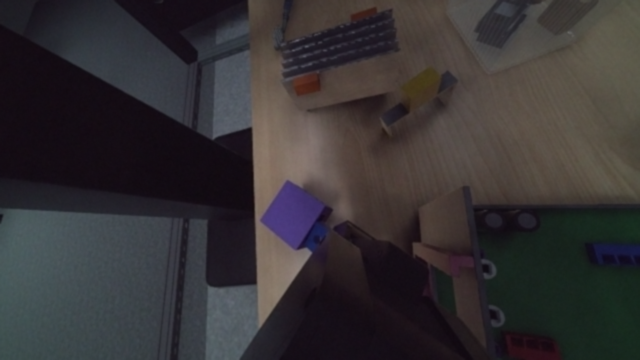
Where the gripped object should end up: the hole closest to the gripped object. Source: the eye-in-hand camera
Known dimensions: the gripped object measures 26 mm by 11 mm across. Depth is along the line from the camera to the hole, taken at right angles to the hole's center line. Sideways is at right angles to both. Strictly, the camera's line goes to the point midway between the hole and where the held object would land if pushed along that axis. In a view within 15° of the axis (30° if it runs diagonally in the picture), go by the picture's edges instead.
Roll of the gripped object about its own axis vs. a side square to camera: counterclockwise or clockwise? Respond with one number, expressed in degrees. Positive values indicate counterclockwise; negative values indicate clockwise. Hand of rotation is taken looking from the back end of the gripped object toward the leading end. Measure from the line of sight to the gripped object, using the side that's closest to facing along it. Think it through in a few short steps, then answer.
Across its leading end, its midline runs from [307, 244] to [319, 221]
Square to the camera, that would run from [304, 244] to [322, 222]
So it's rolled about 26° counterclockwise
Answer: +26

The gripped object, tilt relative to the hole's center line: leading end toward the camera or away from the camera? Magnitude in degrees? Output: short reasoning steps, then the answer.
If it were straight, the gripped object would be seen about 77° from end-on
It's seen about 63° from end-on
Its back end leans 77 - 63 = 14° toward the camera, so its leading end points away from the camera
Answer: away, 14 degrees

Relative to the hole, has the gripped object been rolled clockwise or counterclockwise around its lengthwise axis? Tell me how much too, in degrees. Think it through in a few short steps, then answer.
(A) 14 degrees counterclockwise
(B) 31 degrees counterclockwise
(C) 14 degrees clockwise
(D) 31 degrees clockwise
Across its leading end, its midline runs from [307, 244] to [319, 221]
Matched to the hole, that would run from [306, 244] to [321, 221]
So it's rolled about 14° counterclockwise
Answer: A

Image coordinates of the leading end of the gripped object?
[313, 233]

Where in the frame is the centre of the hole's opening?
[314, 228]

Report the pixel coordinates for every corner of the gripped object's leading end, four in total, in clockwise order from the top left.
[316, 221], [323, 221], [311, 244], [304, 245]

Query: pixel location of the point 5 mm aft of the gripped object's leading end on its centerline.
[317, 236]

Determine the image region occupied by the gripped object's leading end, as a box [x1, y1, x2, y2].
[304, 221, 323, 245]

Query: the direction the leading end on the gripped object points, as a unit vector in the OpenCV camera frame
[-0.69, -0.44, 0.57]

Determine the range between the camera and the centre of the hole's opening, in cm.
19.1 cm

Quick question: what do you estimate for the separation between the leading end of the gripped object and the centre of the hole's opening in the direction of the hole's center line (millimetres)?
2.0 mm

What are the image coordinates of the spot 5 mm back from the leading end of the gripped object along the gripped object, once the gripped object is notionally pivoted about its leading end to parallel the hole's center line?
[317, 236]

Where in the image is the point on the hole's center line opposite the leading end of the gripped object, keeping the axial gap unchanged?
[316, 229]

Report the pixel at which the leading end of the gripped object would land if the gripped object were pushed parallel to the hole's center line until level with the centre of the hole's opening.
[312, 231]
